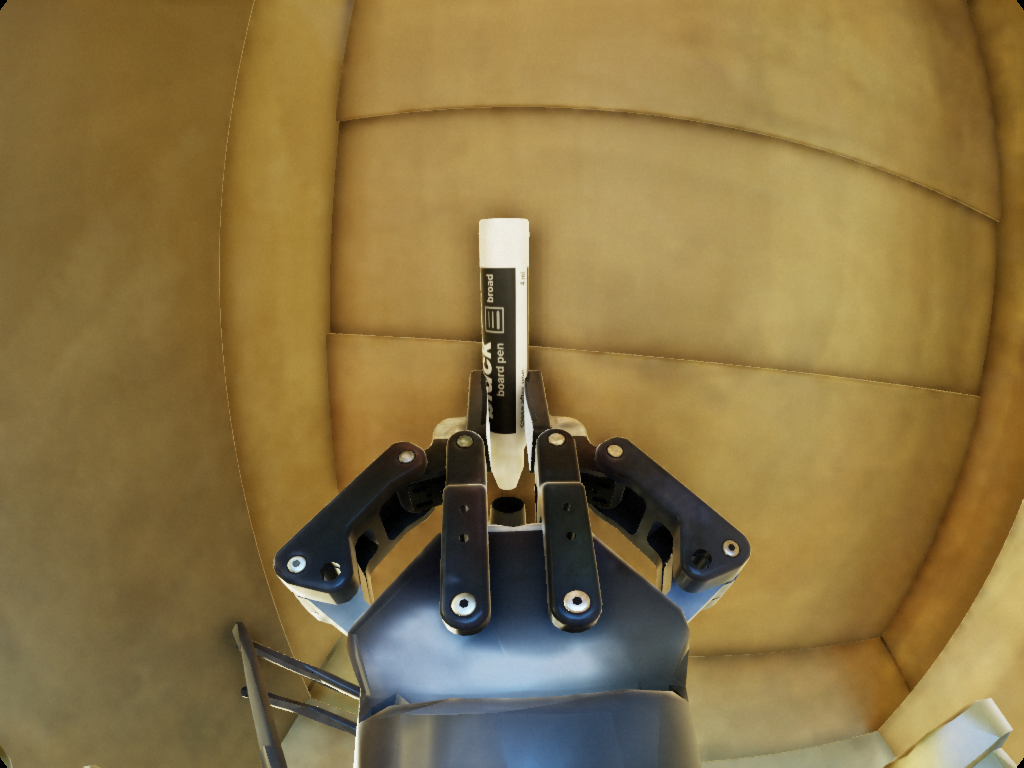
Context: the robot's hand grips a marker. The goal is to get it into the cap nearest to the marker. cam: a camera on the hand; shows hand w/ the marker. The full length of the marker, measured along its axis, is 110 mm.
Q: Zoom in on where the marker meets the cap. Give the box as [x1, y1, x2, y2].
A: [420, 360, 620, 560]
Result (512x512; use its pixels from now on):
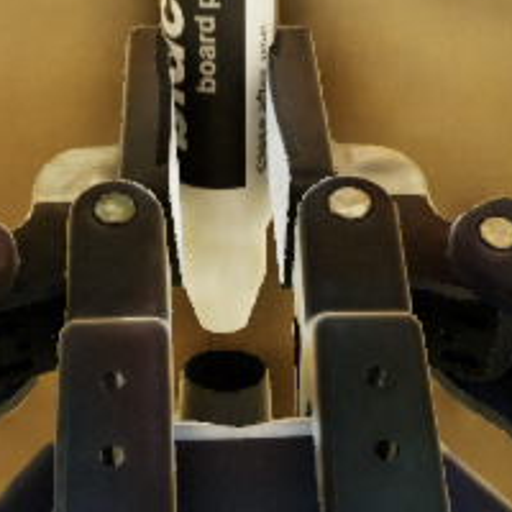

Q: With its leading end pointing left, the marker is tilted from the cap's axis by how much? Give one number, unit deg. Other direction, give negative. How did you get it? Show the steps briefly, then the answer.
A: Leading end at (223, 320)
50 mm back along its center line: (219, 38)
If it were straight, that would be at (225, 34)
The difference has a component of 5.7 px left
At about 6.47 px/mm, that's 5.7 / 6.47 = 0.9 mm
Its back end leans asin(0.9 / 50) = 1° that way, so its leading end points right
Answer: -1

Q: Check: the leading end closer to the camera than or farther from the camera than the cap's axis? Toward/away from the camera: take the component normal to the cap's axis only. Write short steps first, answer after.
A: Leading end at (223, 320), cap at (224, 371)
Gap along the axis ≈ 11.4 mm
Pushed straight in, it lands at (223, 377)
Its miss has a component of 5.9 px closer to the camera
Scale that way ≈ 2.9 px/mm
Offset = 5.9 / 2.9 = 2.0 mm
Answer: closer

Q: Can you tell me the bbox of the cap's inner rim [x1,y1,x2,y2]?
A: [183, 350, 266, 393]

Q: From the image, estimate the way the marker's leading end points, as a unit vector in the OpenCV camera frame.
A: [0.01, 0.95, 0.31]

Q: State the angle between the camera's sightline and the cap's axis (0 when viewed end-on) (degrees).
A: 59 deg

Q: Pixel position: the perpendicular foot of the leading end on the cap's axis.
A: (225, 314)

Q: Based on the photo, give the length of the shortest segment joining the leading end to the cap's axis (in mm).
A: 2.1 mm
